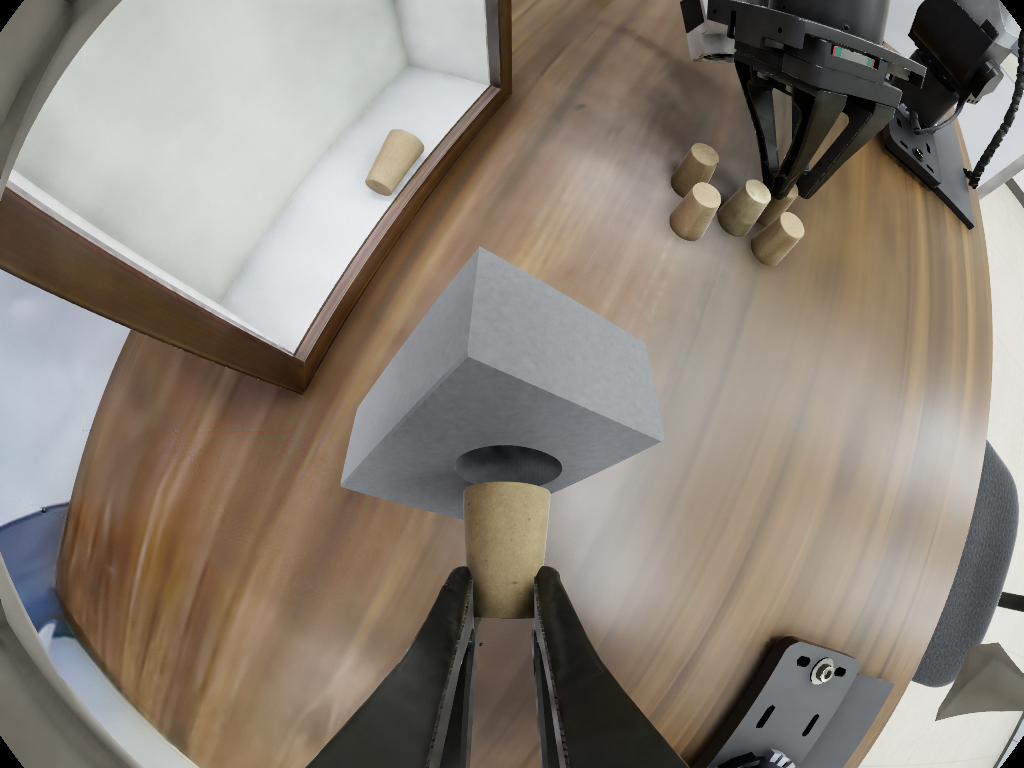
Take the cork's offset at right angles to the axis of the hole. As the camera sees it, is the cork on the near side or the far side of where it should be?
the far side
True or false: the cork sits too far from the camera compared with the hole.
True
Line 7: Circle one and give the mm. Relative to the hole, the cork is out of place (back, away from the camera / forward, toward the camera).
Back, away from the camera, 3.1 mm
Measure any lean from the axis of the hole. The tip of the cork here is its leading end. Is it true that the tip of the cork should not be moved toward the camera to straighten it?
Yes
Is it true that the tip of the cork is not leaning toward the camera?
No
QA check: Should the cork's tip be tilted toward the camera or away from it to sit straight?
The tip should be tilted 6° away from the camera.
